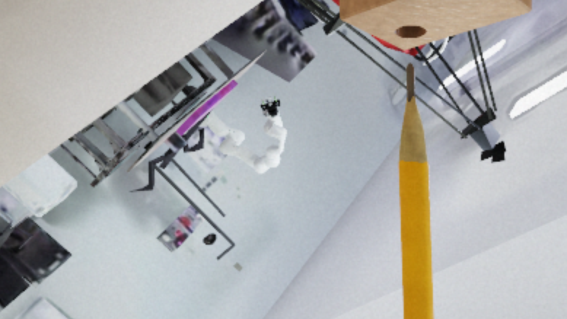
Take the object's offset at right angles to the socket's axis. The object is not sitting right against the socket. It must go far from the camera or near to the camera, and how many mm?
Far from the camera, by 1.7 mm.

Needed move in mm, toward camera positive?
-1.7 mm

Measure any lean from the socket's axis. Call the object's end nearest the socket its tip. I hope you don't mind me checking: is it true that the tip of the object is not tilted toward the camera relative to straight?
Yes
